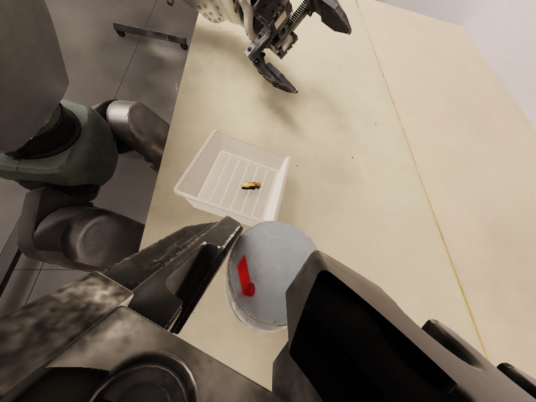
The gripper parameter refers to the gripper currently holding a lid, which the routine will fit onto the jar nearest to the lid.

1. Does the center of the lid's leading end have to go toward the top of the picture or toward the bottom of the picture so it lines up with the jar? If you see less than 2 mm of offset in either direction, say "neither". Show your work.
Leading end at (273, 269), jar at (272, 284)
Gap along the axis ≈ 4.5 mm
Pushed straight on, it lands at (272, 269)
Its miss has a component of 15.4 px toward the top of the picture
Scale that way ≈ 1.94 px/mm
Offset = 15.4 / 1.94 = 7.9 mm
Final answer: down
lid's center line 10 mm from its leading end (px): (279, 268)
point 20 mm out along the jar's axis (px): (281, 286)
